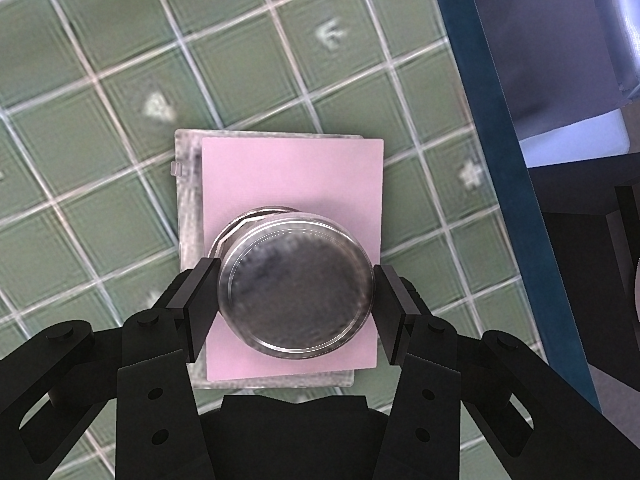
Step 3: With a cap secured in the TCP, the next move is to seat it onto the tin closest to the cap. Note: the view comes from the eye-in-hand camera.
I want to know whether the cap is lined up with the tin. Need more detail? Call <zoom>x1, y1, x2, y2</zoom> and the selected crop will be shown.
<zoom>90, 100, 440, 450</zoom>
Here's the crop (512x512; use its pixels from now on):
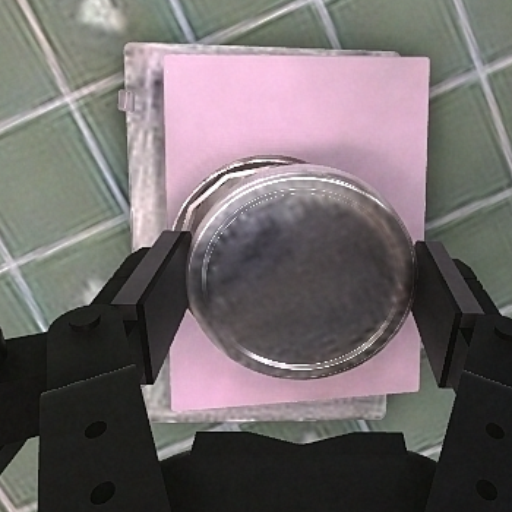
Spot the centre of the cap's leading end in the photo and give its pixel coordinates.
(303, 271)
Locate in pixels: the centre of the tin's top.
(269, 258)
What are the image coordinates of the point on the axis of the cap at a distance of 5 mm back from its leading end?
(303, 278)
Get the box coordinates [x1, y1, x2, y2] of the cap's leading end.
[192, 164, 411, 362]
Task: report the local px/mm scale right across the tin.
3.1
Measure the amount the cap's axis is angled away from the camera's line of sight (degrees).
26
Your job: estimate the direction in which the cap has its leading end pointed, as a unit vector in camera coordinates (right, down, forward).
[-0.06, -0.30, 0.95]
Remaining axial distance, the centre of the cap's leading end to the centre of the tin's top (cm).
0.9 cm
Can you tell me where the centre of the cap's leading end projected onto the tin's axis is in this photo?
(267, 266)
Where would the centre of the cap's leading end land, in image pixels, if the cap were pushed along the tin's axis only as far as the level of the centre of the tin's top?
(304, 263)
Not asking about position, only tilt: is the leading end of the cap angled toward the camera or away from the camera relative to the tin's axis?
toward
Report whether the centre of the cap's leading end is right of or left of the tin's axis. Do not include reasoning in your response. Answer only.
right
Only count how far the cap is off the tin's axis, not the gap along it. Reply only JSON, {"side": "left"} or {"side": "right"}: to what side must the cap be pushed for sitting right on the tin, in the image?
{"side": "left"}
